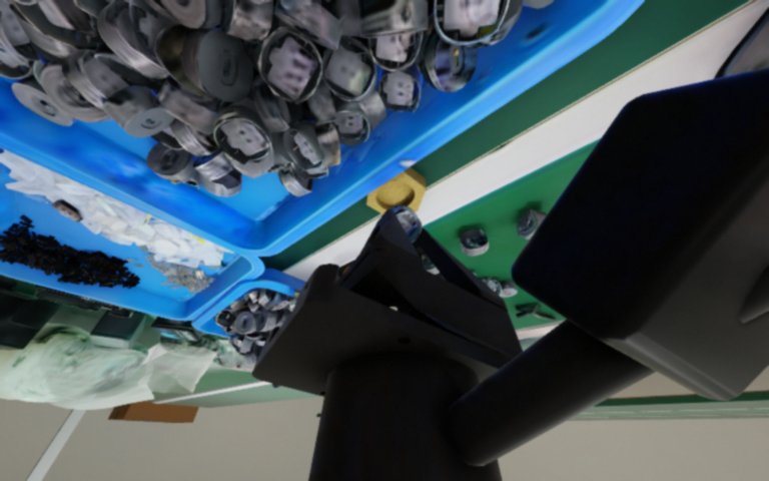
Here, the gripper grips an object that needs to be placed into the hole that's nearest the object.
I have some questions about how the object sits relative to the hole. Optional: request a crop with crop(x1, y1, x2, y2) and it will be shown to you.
crop(320, 120, 460, 260)
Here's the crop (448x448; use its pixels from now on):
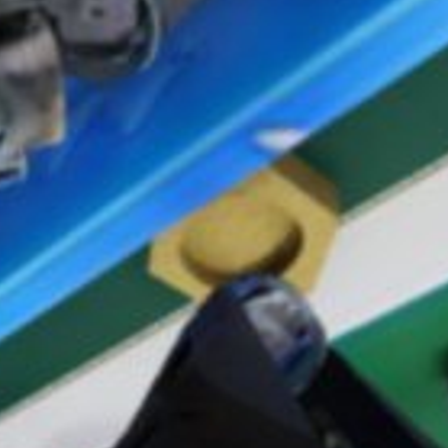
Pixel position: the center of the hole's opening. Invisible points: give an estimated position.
(240, 247)
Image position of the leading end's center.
(252, 332)
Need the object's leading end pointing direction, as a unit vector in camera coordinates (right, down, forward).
[-0.14, -0.49, 0.86]
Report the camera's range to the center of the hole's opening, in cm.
21.3 cm
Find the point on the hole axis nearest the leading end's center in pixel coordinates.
(241, 358)
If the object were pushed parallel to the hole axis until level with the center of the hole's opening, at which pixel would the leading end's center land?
(250, 219)
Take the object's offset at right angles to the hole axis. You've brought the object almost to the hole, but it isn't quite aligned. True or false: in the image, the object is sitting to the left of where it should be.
False
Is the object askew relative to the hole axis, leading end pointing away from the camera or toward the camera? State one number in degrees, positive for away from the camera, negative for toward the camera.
21
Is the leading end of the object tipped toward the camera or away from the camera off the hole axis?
away
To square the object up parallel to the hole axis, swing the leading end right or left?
right
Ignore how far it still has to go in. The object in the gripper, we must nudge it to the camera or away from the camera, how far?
Away from the camera, 9.0 mm.
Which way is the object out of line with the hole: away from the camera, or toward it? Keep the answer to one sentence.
It is out of line toward the camera.
